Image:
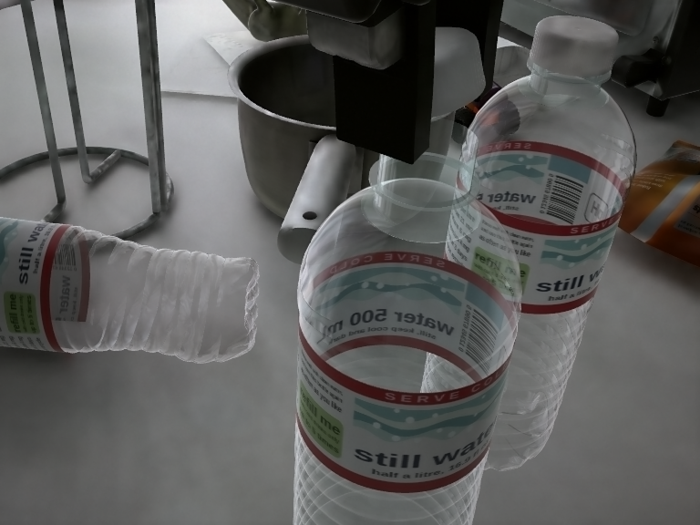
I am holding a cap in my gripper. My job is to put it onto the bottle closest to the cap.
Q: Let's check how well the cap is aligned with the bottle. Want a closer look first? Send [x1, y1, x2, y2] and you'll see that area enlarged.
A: [300, 30, 560, 290]
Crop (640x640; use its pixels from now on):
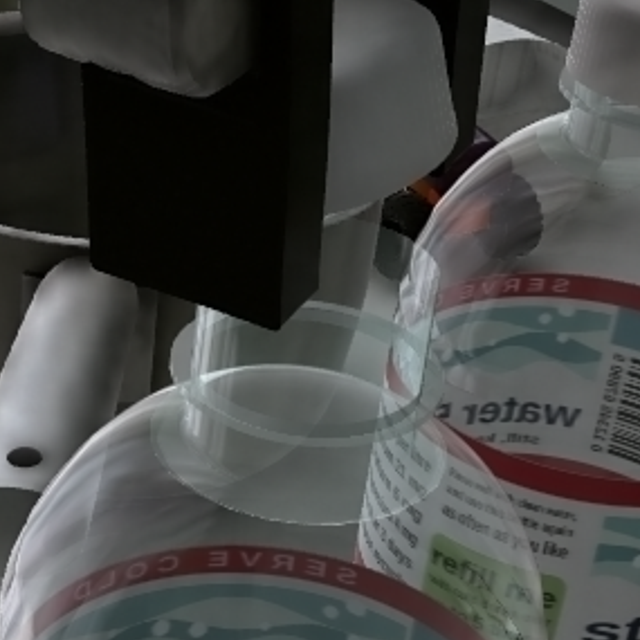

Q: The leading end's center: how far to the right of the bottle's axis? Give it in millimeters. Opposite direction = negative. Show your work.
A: Leading end at (313, 155), bottle at (308, 362)
Gap along the axis ≈ 22.6 mm
Pushed straight on, it lands at (287, 360)
Its miss has a component of 20.8 px left
Scale that way ≈ 9.74 px/mm
Offset = 20.8 / 9.74 = 2.1 mm
Final answer: -2.1

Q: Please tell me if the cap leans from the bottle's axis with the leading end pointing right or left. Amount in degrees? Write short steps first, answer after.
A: Leading end at (313, 155)
10 mm back along its center line: (294, 56)
If it were straight, that would be at (325, 54)
The difference has a component of 30.7 px left
At about 10.76 px/mm, that's 30.7 / 10.76 = 2.9 mm
Its rear end leans asin(2.9 / 10) = 17° that way, so its leading end points right
Final answer: Right, 17°
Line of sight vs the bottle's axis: 61°
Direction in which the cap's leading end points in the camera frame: [0.23, 0.80, 0.56]
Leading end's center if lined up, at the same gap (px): (335, 157)
